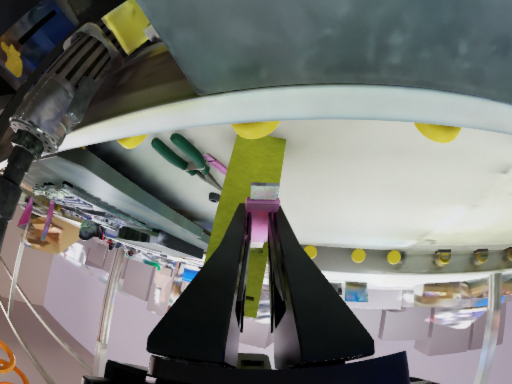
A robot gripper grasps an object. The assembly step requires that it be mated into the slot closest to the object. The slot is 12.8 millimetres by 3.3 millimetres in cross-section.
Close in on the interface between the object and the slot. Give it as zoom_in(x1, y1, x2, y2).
zoom_in(210, 210, 310, 310)
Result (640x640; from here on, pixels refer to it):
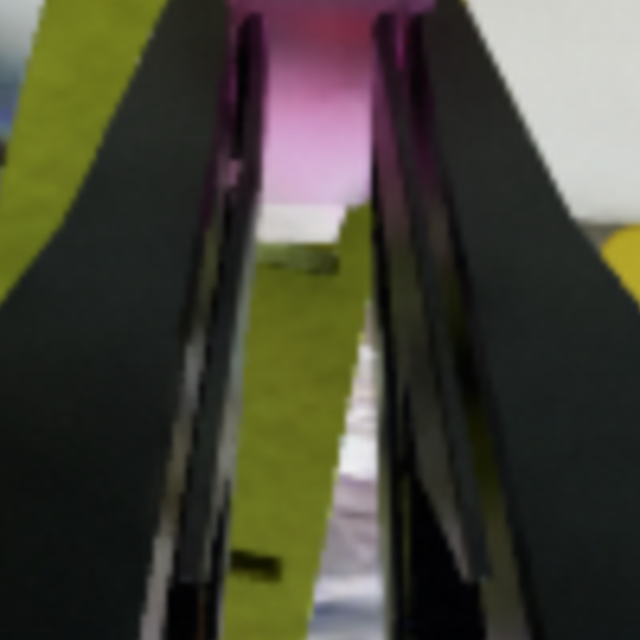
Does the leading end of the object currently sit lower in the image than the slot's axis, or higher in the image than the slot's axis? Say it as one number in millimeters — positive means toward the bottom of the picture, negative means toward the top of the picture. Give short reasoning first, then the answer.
Leading end at [292, 235], slot at [289, 255]
Gap along the axis ≈ 4.5 mm
Pushed straight in, it lands at [290, 240]
Its miss has a component of 15.1 px toward the top of the picture
Scale that way ≈ 7.65 px/mm
Offset = 15.1 / 7.65 = 2.0 mm
Final answer: -2.0
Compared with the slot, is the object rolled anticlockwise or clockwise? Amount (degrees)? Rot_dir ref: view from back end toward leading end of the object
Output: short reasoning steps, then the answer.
Across its leading end, its midline runs from [248, 234] to [336, 236]
Matched to the slot, that would run from [248, 227] to [335, 243]
So it's rolled about 9° anticlockwise
Final answer: 9° anticlockwise
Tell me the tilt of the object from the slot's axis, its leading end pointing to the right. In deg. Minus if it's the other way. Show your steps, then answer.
Leading end at [292, 235]
50 mm back along its center line: [310, 119]
If it were straight, that would be at [316, 149]
The difference has a component of 5.5 px to the left
At about 10.67 px/mm, that's 5.5 / 10.67 = 0.5 mm
Its back end leans asin(0.5 / 50) = 1° that way, so its leading end points to the right
Final answer: 1
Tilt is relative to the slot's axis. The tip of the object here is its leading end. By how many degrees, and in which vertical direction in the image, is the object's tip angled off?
3° down
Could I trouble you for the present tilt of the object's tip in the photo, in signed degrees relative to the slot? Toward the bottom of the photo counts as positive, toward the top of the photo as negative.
+3°
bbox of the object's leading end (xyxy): [248, 228, 336, 241]
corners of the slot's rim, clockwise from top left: [242, 234], [340, 252], [336, 277], [237, 258]
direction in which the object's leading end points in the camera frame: [-0.04, 0.44, 0.90]
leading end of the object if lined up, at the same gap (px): [290, 250]
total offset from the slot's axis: 2.0 mm
